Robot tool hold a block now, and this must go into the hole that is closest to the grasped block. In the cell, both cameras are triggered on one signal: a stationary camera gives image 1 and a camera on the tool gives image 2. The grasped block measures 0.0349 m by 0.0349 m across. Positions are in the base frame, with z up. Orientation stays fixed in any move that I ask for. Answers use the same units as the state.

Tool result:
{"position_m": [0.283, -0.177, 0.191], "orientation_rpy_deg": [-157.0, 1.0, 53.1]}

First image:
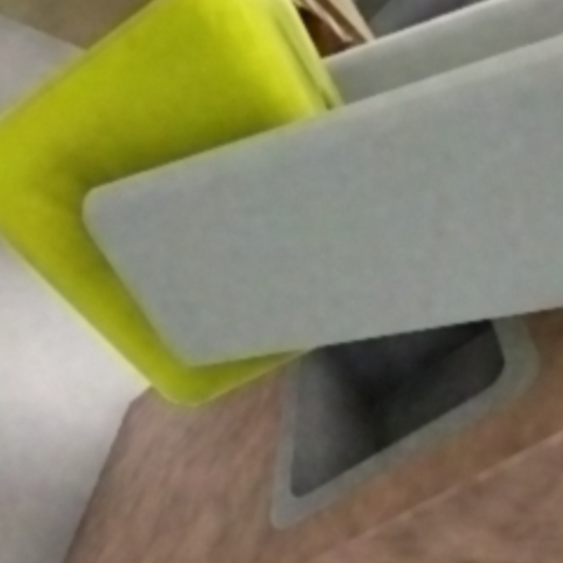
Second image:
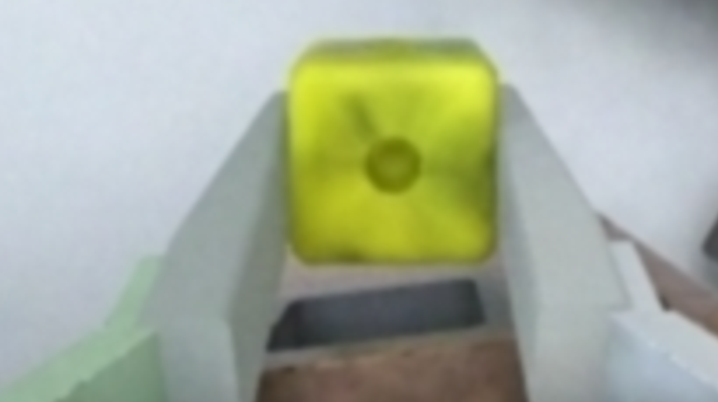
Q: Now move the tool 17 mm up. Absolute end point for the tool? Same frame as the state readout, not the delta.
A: [0.283, -0.177, 0.208]
